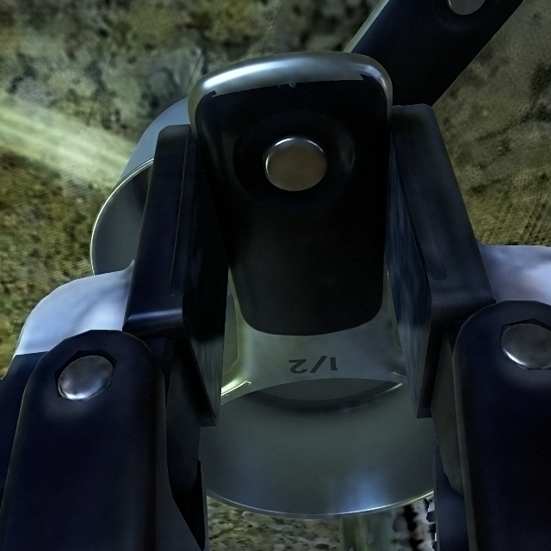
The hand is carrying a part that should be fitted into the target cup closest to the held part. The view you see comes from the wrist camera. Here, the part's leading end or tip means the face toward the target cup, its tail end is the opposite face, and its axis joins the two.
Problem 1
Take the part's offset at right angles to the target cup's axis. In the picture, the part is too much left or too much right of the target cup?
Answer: Too much right

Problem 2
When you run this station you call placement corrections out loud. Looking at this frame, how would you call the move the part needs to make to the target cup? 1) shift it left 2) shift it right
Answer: 1

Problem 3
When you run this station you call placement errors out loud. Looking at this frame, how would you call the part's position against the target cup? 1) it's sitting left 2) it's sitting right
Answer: 2

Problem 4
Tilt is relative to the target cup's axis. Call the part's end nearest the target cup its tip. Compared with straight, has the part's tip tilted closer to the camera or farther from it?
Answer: Closer to the camera.

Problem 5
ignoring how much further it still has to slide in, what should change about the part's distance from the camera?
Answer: make it closer

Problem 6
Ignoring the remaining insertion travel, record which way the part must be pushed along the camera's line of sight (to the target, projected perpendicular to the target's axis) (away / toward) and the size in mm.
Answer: Toward, 8.0 mm
